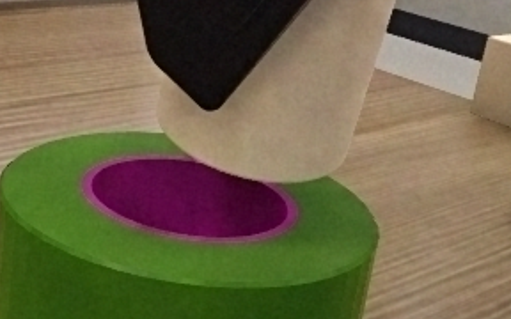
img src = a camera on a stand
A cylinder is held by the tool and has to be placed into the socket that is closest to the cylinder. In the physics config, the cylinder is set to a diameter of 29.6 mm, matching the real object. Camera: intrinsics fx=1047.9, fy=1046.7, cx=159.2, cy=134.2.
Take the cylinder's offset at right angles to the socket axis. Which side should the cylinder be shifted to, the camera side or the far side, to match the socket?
The far side, 2.4 mm.
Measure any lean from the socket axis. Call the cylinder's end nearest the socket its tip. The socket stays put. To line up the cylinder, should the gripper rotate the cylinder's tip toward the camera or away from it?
Rotate the tip 12° toward the camera.
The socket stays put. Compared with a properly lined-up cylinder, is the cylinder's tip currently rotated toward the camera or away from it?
The tip is rotated 12° away from the camera.
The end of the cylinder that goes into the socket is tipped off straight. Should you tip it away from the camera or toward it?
toward
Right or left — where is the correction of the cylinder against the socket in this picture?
Left
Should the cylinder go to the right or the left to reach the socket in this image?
The left
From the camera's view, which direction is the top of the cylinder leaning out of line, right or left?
Right
